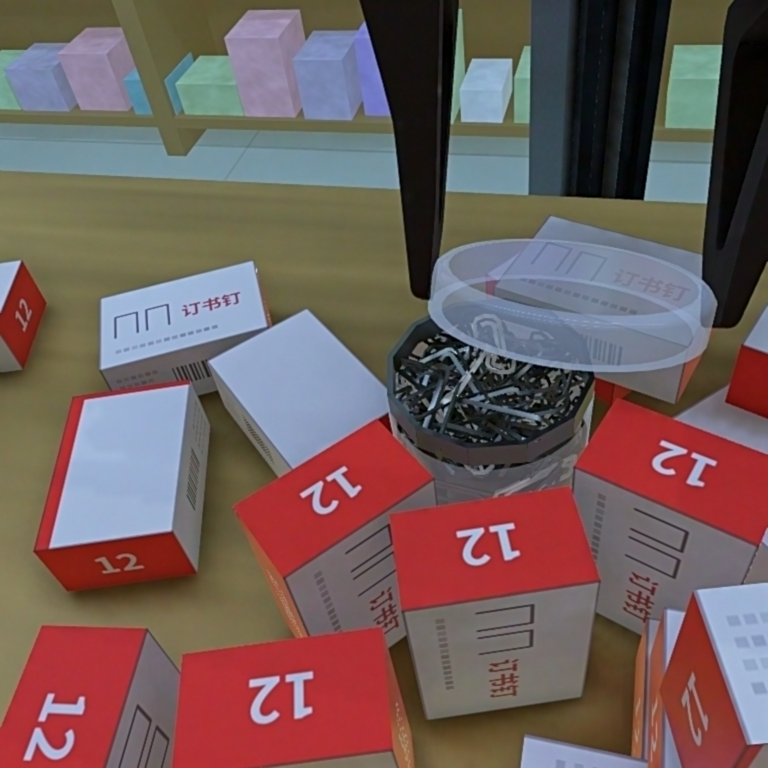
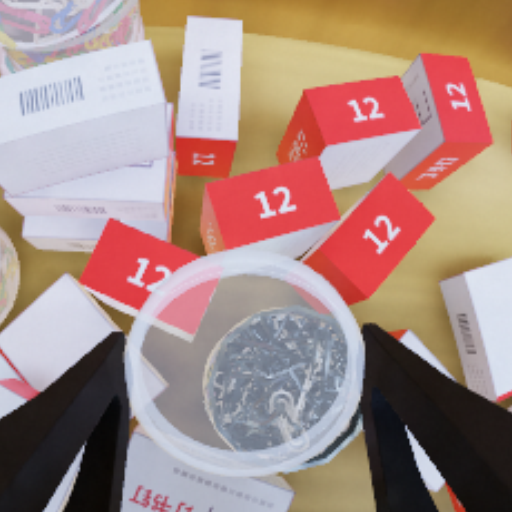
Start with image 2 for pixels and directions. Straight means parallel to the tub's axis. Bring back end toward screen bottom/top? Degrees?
Toward screen top, 23°
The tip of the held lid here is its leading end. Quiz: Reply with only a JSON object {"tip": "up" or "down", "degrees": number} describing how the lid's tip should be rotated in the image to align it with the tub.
{"tip": "down", "degrees": 23}
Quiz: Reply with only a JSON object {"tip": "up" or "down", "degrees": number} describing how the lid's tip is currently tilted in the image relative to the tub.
{"tip": "up", "degrees": 23}
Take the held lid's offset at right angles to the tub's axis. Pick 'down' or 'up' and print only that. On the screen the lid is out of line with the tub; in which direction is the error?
up
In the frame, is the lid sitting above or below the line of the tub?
Above
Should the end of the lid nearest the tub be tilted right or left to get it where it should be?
left
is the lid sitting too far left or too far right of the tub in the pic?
too far left
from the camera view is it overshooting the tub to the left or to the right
to the left
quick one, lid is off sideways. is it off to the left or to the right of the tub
to the left
